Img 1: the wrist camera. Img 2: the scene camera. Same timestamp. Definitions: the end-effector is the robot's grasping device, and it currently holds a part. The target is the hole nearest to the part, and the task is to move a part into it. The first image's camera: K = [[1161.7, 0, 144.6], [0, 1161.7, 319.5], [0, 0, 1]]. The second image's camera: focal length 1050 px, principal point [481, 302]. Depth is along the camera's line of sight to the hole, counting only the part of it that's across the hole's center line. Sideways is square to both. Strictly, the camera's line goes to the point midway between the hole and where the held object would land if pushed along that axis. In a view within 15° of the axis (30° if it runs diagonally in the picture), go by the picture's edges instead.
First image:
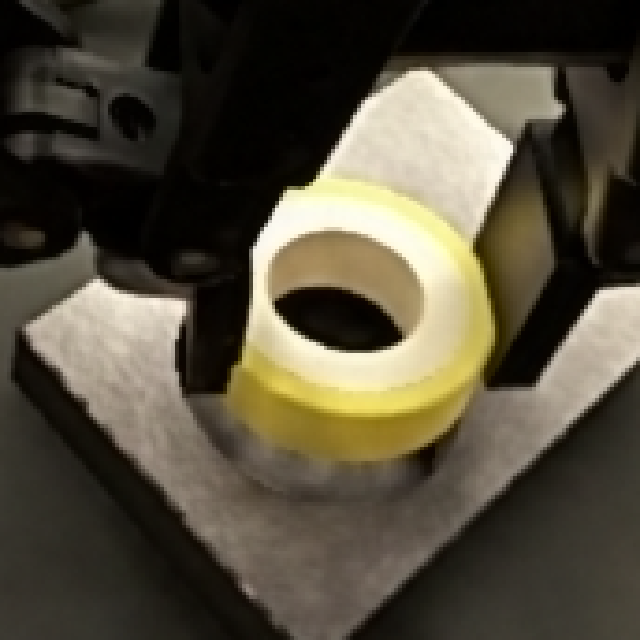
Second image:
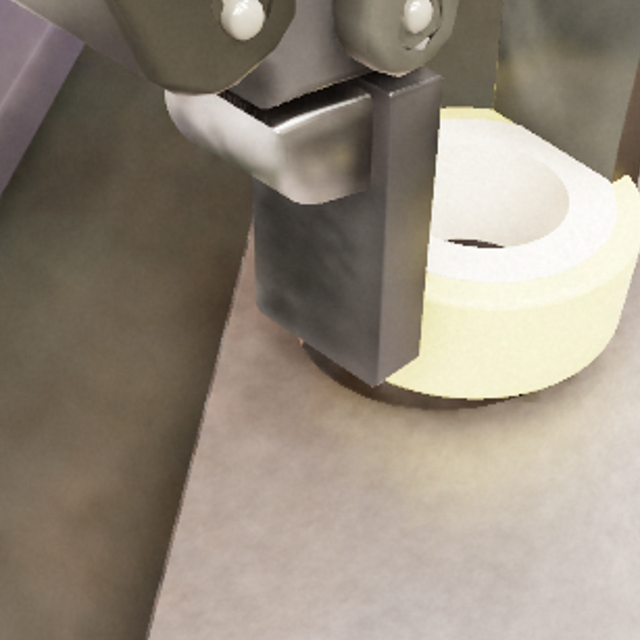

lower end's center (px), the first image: [331, 343]
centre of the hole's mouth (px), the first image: [319, 373]
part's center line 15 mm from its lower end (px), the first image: [348, 289]
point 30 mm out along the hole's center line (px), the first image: [385, 274]
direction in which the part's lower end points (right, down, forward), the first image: [-0.02, 0.53, 0.85]
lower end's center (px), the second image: [466, 289]
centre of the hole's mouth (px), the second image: [453, 288]
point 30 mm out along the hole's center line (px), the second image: [448, 116]
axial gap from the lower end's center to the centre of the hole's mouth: 0.33 cm
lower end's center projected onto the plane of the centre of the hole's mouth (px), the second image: [466, 305]
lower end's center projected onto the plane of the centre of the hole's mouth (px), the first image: [325, 353]
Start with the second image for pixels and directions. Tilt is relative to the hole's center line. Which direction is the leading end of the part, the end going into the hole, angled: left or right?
left
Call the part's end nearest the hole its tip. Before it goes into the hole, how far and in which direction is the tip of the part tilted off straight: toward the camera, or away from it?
3° toward the camera
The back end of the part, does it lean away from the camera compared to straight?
Yes
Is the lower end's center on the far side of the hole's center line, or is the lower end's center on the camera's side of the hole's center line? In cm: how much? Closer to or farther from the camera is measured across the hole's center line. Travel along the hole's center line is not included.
camera's side, 0.33 cm
